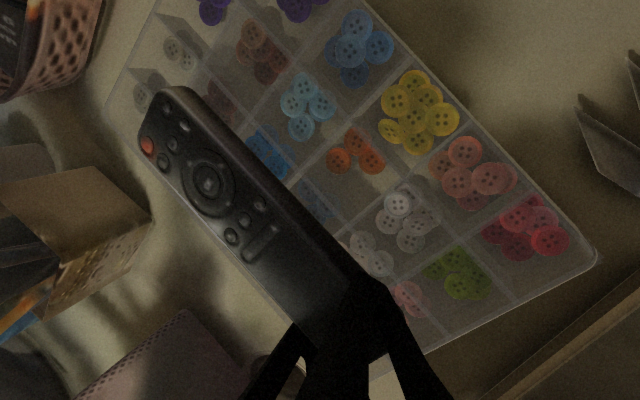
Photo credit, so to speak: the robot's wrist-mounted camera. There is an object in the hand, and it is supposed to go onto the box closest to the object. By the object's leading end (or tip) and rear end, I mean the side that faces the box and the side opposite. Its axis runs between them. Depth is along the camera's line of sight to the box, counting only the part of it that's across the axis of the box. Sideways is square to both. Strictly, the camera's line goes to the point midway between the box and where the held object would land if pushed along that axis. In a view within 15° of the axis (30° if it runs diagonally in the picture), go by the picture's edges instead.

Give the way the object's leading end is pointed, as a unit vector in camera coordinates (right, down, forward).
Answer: [0.42, -0.32, 0.85]

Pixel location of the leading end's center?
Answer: (273, 221)

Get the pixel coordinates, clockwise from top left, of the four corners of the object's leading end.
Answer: (187, 79), (414, 319), (355, 355), (156, 140)

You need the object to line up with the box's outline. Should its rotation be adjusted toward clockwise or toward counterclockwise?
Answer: It should be adjusted toward clockwise.

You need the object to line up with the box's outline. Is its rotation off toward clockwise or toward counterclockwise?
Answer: It's off toward counterclockwise.

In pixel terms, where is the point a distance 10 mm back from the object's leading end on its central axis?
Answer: (261, 230)

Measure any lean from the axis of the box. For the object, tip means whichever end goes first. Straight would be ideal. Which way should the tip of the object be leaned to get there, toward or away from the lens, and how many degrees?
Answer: Away from the lens, 4°

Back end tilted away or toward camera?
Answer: away

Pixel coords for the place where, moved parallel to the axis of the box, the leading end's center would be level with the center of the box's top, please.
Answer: (278, 218)

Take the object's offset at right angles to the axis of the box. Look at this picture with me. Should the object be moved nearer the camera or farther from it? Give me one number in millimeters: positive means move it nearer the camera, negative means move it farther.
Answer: +22 mm

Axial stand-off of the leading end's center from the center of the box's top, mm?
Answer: 4 mm

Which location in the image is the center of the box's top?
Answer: (297, 172)

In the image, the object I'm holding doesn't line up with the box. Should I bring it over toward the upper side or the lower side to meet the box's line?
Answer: upper

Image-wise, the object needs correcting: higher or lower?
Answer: Higher

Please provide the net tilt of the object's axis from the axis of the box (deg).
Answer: 4
